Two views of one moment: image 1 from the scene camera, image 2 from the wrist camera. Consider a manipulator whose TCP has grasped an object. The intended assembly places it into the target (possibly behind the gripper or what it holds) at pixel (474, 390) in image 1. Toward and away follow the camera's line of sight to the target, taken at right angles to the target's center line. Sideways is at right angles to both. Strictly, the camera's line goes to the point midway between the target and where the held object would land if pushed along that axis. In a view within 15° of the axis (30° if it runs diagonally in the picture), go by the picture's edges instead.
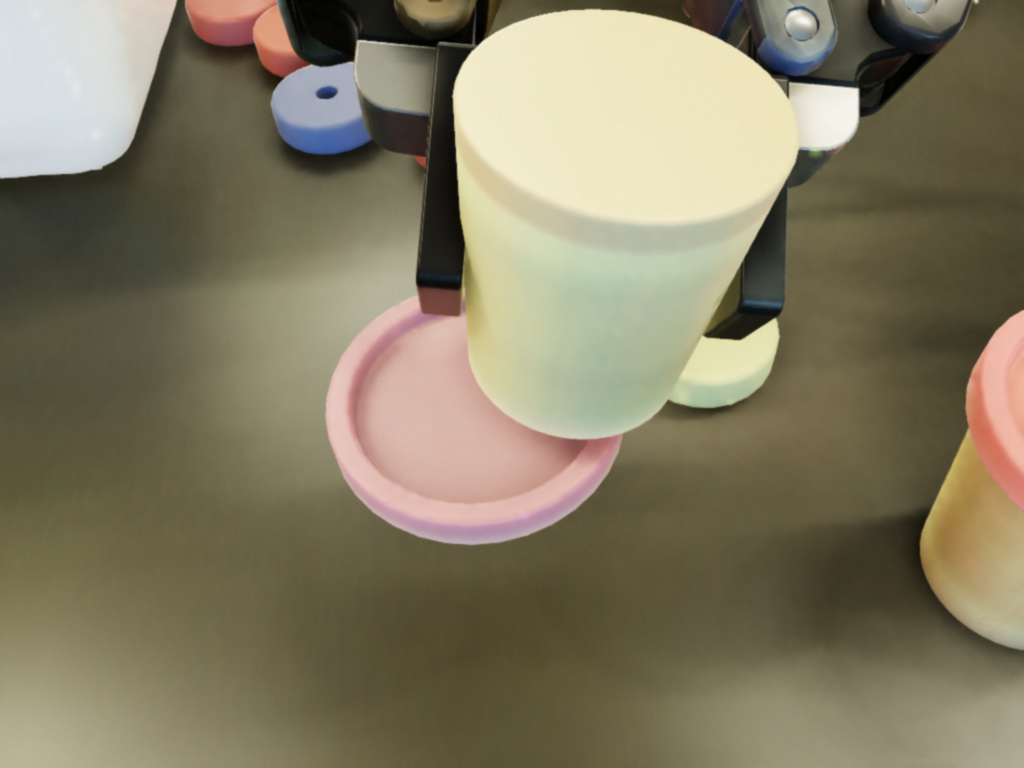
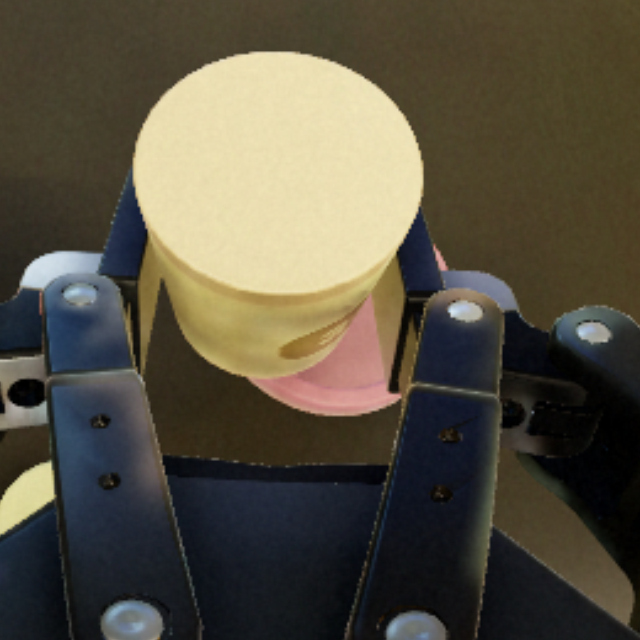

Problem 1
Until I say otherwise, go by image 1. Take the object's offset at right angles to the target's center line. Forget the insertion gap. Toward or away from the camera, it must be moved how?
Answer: Toward the camera

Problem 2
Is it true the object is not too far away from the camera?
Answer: No

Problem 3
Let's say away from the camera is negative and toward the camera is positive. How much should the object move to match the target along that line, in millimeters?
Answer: +3.6 mm

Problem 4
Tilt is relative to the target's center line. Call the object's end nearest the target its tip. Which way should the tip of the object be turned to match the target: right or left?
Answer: Right

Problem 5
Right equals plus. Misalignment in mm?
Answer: 18.0 mm

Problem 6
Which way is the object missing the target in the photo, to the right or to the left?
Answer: It's missing it to the right.
